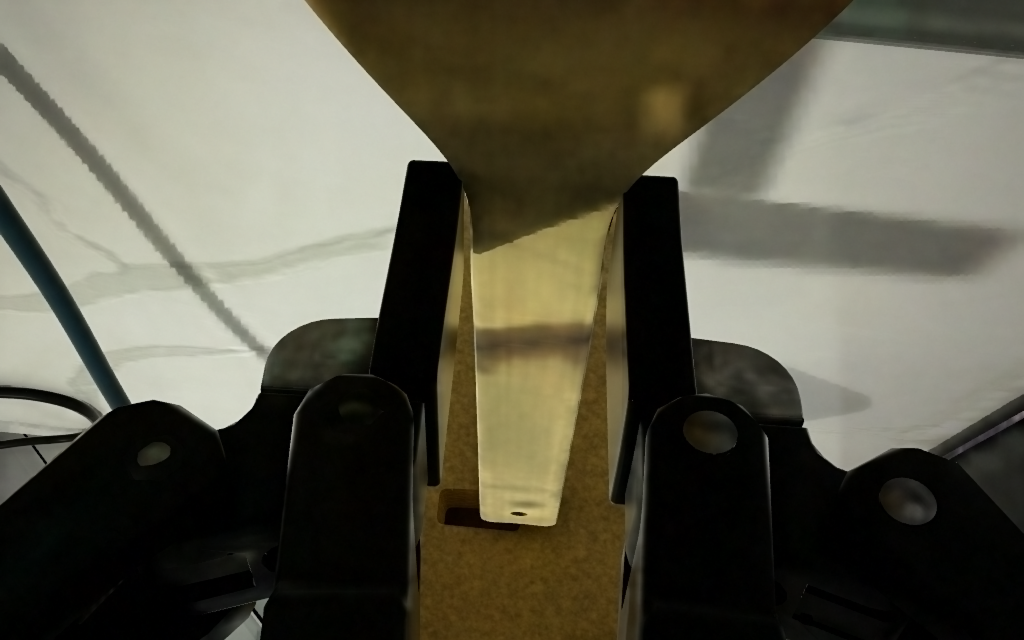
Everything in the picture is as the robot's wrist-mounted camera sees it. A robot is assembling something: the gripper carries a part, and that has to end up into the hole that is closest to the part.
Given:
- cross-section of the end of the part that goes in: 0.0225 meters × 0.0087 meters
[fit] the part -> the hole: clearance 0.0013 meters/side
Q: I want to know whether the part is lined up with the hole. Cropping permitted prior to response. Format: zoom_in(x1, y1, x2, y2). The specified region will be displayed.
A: zoom_in(370, 360, 610, 600)
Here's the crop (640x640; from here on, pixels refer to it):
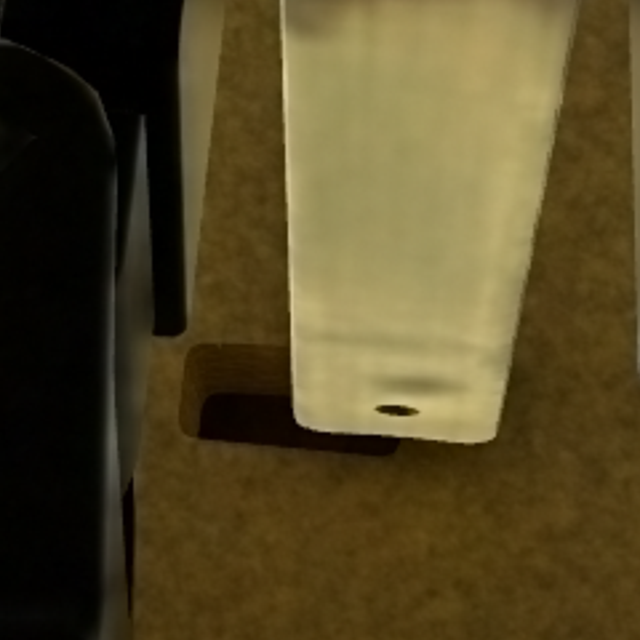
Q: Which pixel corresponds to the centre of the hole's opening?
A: (292, 397)
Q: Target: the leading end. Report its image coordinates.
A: (396, 403)
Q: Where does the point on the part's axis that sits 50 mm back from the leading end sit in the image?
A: (407, 281)
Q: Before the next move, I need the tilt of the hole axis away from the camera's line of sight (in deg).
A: 9 deg
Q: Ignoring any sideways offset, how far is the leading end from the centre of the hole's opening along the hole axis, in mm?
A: Can't tell exactly when looking along the axis: probably 0 to 15 mm. A look from the side would help.
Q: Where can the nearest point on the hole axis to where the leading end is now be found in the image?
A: (292, 393)
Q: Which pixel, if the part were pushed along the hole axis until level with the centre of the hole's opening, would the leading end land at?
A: (396, 407)
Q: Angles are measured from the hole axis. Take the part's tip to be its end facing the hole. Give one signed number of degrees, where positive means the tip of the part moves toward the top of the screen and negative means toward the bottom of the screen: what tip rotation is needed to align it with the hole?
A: 4
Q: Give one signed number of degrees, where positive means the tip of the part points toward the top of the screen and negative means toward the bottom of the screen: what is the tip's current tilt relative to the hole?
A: -4
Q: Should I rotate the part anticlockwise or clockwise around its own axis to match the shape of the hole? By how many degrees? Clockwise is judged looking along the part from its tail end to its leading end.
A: Clockwise, 1 deg
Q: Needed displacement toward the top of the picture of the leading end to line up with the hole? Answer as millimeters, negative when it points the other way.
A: 1
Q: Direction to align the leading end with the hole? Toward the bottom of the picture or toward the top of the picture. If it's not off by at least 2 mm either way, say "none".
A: none
